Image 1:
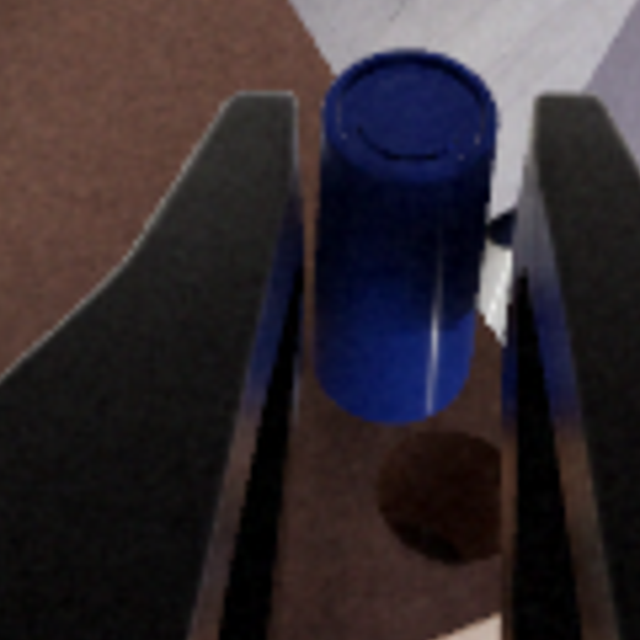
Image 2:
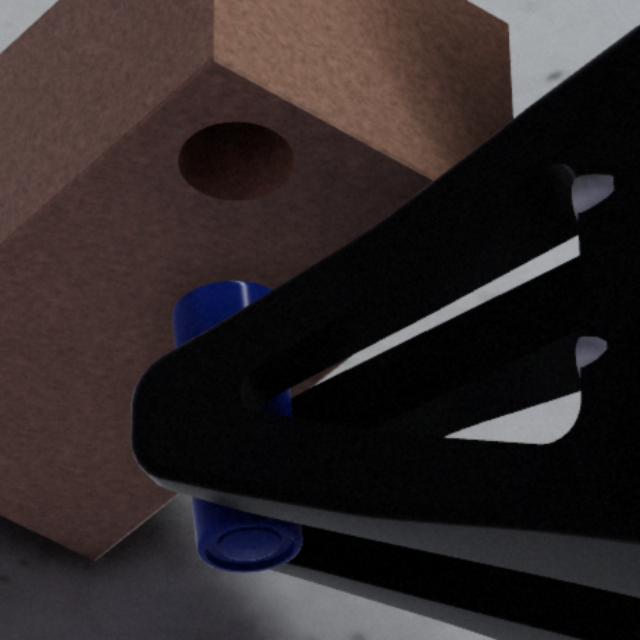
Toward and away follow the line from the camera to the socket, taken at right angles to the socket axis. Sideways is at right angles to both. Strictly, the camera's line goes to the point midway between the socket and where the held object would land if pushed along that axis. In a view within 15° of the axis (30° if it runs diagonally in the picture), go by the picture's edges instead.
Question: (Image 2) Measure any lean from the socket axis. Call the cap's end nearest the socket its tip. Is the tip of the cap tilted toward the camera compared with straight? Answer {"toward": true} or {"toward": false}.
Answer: {"toward": true}
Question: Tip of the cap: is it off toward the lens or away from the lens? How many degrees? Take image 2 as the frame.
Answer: Toward the lens, 9°
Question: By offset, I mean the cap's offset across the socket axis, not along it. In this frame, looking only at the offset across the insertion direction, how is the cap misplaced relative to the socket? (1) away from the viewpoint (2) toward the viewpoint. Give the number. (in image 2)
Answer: 1
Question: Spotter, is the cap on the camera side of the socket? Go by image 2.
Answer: No
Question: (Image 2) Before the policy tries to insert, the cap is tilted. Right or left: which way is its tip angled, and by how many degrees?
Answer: Left, 5 degrees
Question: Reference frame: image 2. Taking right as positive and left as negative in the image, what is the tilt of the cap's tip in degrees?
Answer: -5°
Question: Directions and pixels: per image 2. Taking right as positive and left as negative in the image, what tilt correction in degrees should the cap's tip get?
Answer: 5°
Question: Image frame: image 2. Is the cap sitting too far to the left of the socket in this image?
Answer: Yes
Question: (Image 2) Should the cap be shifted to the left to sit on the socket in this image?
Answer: No
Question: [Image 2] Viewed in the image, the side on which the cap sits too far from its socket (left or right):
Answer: Left
